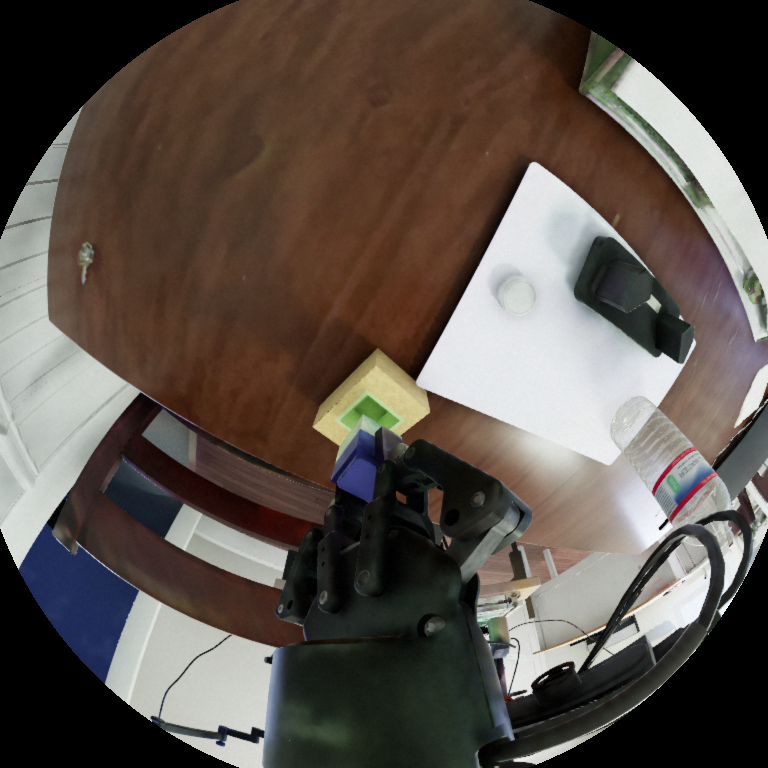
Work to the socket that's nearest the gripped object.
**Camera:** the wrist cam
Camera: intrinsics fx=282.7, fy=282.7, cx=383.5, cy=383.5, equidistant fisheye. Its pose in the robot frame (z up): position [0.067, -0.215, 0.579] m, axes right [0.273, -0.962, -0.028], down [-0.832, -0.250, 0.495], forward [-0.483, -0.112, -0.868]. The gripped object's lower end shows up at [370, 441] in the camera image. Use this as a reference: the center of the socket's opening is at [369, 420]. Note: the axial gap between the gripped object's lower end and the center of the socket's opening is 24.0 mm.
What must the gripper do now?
Swing the gripped object's tail end 9° away from the viewer, pivoting on its leading end. Twist it 10° clockwise, as seen from its tail end. Shift the gripped object 2 mm to the left. Then guide it straight in.

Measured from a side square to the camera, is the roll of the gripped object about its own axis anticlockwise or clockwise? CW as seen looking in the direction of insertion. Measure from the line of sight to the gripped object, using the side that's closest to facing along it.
Clockwise

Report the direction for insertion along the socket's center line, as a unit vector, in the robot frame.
[0.00, 0.00, -1.00]

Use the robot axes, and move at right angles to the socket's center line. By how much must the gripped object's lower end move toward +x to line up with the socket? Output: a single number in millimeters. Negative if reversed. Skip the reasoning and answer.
0

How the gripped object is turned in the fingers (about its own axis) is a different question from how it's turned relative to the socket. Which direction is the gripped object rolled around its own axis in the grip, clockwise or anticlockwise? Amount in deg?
Anticlockwise, 9°

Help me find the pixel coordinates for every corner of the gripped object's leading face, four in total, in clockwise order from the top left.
[362, 413], [401, 436], [376, 466], [339, 446]

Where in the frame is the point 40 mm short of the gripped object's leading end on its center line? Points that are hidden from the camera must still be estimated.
[366, 478]

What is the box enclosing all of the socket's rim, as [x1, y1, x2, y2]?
[339, 394, 400, 443]

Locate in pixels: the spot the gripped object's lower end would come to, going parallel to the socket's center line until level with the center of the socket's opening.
[372, 421]

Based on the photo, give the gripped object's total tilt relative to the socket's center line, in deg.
9°
